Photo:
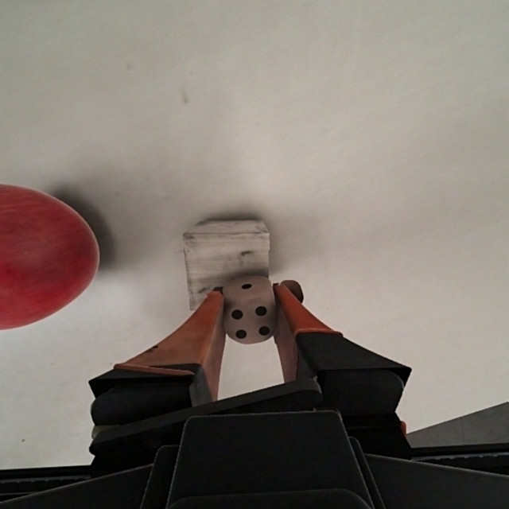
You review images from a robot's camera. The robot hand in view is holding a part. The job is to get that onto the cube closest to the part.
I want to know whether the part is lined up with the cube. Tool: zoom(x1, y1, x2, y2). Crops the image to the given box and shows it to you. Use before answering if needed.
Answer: zoom(160, 190, 400, 430)
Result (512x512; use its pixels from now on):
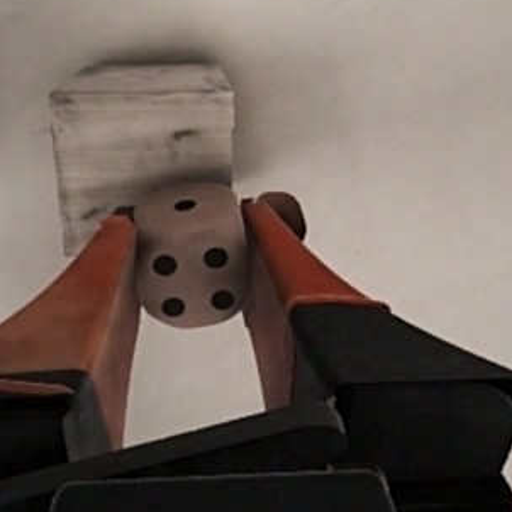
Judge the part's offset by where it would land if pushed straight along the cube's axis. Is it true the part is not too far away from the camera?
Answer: No
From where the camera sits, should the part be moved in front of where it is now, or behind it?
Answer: in front
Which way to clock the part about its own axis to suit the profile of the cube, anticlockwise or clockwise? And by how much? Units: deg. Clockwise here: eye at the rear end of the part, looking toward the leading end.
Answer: 8 degrees clockwise
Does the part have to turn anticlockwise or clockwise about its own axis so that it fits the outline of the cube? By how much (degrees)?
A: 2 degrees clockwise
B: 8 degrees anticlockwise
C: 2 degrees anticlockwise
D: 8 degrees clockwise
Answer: D
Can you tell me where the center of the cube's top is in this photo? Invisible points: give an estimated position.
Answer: (144, 178)
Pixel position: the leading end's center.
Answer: (191, 224)
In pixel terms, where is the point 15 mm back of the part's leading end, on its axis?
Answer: (193, 255)
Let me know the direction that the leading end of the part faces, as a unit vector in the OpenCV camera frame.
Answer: [-0.04, -0.33, 0.94]
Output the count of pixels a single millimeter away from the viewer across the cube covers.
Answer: 3.4
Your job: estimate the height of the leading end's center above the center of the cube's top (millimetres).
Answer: 0.8
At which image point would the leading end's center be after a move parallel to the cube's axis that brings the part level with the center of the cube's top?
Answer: (191, 223)
